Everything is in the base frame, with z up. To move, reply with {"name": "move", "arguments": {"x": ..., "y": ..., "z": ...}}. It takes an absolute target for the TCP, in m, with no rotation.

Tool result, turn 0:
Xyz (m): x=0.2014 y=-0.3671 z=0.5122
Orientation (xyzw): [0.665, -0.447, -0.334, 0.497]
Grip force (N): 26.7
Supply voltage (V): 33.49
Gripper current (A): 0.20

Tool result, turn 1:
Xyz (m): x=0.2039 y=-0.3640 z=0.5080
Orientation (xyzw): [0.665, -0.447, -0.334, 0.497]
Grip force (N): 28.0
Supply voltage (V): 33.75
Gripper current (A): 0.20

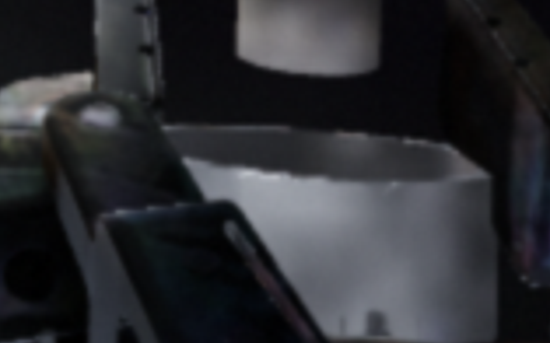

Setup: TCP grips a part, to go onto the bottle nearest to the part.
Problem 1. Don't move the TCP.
{"name": "move", "arguments": {"x": 0.2039, "y": -0.3640, "z": 0.5080}}
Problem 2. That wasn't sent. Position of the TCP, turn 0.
x=0.2014 y=-0.3671 z=0.5122
